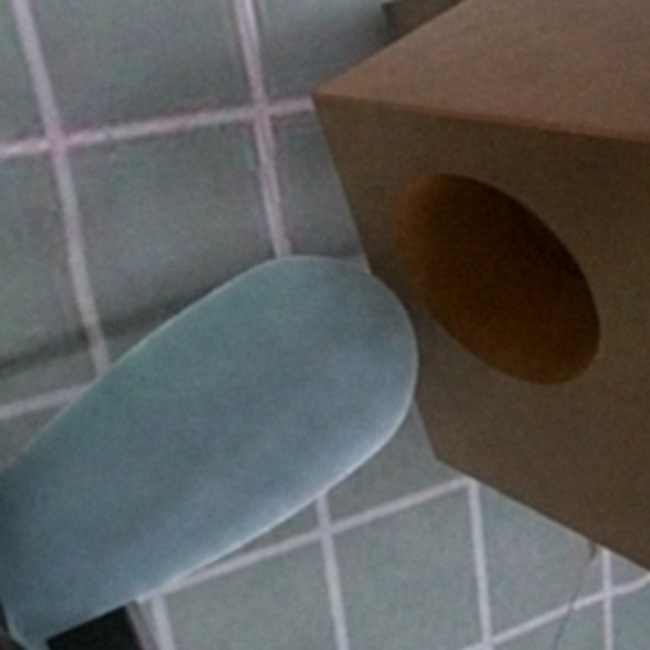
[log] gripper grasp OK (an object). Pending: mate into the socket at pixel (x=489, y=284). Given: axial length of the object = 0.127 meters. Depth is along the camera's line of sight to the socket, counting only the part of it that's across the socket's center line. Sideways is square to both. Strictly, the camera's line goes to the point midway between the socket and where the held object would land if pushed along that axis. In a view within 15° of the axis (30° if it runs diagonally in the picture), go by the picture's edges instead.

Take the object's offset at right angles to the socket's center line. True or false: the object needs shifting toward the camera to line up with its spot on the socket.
True
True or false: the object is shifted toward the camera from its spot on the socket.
False
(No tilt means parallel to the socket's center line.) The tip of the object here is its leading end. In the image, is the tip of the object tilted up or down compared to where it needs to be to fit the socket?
down
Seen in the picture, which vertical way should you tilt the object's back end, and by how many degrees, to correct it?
Down, 4°
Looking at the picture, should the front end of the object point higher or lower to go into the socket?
higher
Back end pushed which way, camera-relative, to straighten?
Toward the camera.
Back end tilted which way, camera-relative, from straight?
Away from the camera.
